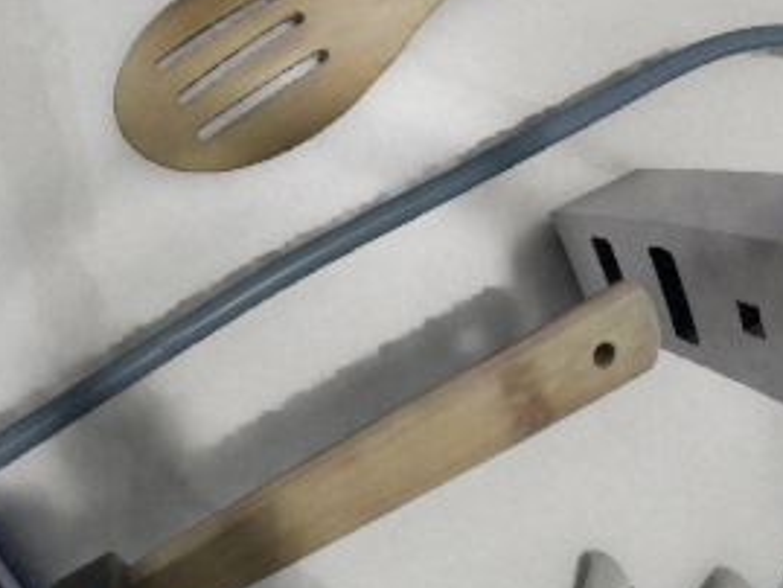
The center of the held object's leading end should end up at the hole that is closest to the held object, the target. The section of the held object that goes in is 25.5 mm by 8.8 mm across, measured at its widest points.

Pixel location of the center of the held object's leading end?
(650, 315)
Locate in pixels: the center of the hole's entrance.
(674, 296)
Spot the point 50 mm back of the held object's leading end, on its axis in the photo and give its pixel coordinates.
(496, 401)
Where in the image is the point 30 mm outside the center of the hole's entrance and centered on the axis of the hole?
(590, 343)
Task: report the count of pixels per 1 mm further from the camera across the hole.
1.7
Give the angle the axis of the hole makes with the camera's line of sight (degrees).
61°
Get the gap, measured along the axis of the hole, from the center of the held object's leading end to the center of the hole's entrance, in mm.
12 mm
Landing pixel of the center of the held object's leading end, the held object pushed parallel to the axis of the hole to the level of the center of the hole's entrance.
(682, 298)
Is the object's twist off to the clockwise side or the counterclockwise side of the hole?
clockwise
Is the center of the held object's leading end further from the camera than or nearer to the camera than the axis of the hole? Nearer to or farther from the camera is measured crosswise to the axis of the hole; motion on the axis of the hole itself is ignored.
Nearer
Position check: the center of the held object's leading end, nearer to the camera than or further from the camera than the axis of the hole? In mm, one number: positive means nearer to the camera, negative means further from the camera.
3
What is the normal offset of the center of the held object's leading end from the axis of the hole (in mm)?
4 mm
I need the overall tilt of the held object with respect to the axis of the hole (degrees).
1°
